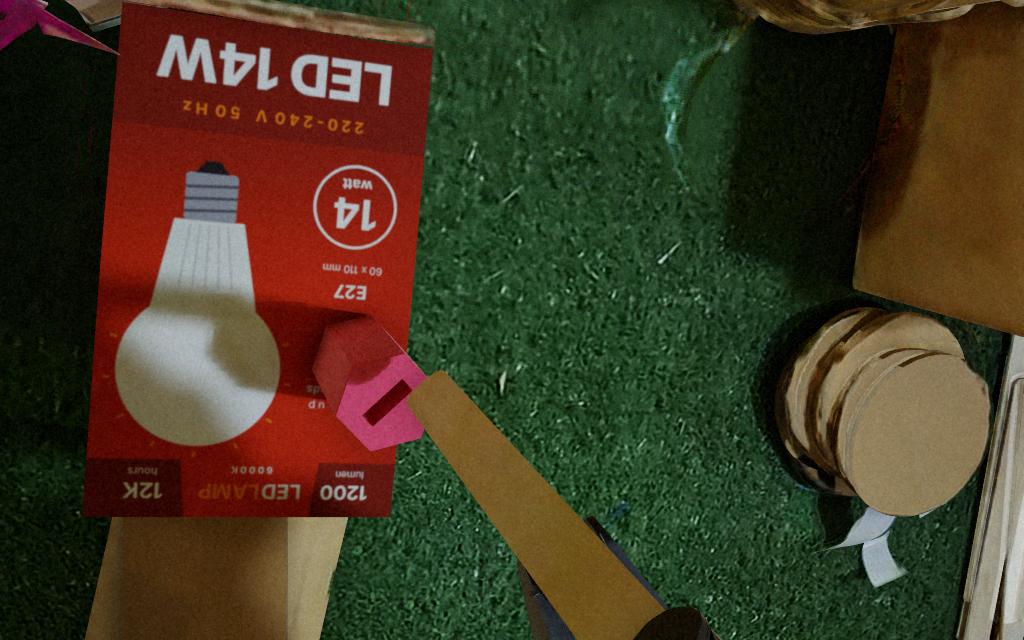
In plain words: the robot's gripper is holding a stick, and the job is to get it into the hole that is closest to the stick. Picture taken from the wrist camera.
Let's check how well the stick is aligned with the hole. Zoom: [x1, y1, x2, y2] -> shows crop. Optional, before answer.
[330, 280, 510, 460]
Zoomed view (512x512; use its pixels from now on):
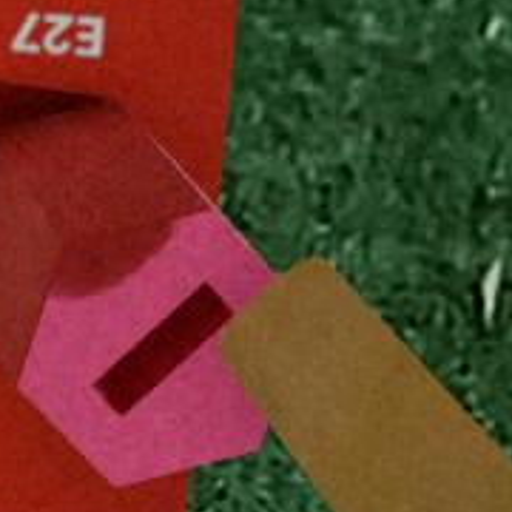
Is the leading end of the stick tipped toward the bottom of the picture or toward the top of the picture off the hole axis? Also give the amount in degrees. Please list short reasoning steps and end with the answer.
Leading end at [269, 302]
30 mm back along its center line: [380, 437]
If it were straight, that would be at [375, 428]
The difference has a component of 9.7 px toward the bottom of the picture
At about 15.36 px/mm, that's 9.7 / 15.36 = 0.6 mm
Its rear end leans asin(0.6 / 30) = 1° that way, so its leading end points toward the top of the picture
Final answer: Up, 1°
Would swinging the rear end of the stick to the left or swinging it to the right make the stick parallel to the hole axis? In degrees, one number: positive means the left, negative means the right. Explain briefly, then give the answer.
Leading end at [269, 302]
30 mm back along its center line: [380, 437]
If it were straight, that would be at [375, 428]
The difference has a component of 4.8 px to the right
At about 15.65 px/mm, that's 4.8 / 15.65 = 0.3 mm
Its rear end leans asin(0.3 / 30) = 1° that way, so its leading end points to the left
Final answer: 1
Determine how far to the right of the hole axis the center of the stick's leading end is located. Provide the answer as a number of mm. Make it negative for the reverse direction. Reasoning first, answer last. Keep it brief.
Leading end at [269, 302], hole at [163, 349]
Gap along the axis ≈ 11.5 mm
Pushed straight in, it lands at [235, 262]
Its miss has a component of 74.7 px to the right
Scale that way ≈ 13.23 px/mm
Offset = 74.7 / 13.23 = 5.6 mm
Final answer: 5.6
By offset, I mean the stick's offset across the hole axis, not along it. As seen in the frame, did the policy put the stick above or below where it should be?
Above
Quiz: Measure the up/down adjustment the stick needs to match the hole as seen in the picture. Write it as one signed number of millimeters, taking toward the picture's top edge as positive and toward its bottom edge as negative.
-6.3 mm
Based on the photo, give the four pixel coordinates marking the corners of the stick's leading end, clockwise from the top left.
[214, 333], [306, 252], [323, 271], [232, 352]
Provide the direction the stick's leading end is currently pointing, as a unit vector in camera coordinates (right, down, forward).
[-0.30, -0.22, 0.93]
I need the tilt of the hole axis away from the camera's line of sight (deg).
19°
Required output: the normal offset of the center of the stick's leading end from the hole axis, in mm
8.5 mm
